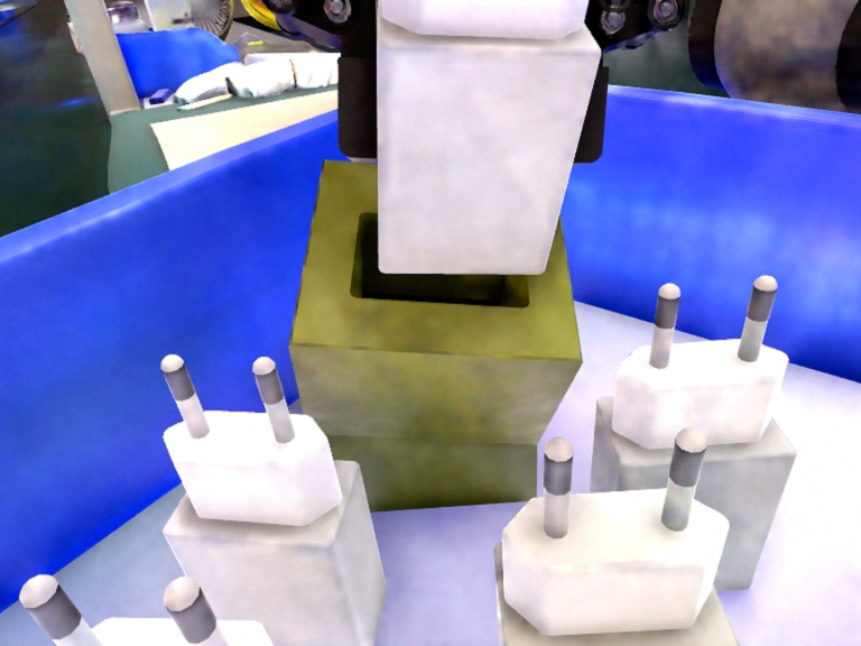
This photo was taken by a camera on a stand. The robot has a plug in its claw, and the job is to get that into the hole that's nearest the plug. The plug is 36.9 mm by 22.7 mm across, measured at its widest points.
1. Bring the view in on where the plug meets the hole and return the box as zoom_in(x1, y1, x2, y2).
zoom_in(180, 0, 650, 470)
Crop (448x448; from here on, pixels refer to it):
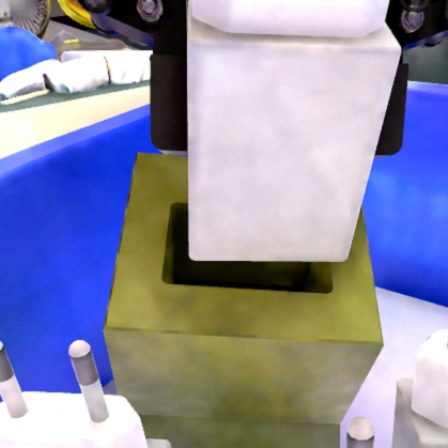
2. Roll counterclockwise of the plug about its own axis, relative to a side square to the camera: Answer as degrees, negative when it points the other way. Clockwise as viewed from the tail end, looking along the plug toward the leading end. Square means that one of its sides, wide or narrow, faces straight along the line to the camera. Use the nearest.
9
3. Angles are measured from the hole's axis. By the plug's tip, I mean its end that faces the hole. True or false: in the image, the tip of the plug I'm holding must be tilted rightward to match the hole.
False
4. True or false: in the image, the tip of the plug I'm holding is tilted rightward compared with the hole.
True
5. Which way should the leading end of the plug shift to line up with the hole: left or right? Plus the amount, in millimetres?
left, 3.6 mm
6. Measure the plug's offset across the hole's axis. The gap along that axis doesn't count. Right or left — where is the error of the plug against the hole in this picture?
Right
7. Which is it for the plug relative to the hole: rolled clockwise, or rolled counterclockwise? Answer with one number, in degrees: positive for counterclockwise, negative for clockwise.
4
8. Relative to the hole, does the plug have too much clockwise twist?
No.
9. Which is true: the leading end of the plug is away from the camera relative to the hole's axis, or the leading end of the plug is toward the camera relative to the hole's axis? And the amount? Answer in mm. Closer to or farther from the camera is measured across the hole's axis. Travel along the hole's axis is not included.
toward, 0.5 mm
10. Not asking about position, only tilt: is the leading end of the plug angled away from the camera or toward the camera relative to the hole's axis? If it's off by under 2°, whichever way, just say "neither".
toward
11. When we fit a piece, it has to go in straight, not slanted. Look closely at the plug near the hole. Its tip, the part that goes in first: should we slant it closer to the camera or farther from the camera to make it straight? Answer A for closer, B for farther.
B
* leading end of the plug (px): (265, 231)
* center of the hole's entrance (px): (248, 245)
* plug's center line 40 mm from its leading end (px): (283, 68)
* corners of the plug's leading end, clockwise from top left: (189, 203), (331, 205), (348, 263), (188, 262)
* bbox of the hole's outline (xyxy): [160, 201, 333, 294]
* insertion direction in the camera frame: [-0.08, 0.57, 0.82]
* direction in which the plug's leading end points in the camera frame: [-0.06, 0.69, 0.72]
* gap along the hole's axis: 6.5 mm
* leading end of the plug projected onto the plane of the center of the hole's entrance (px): (262, 249)
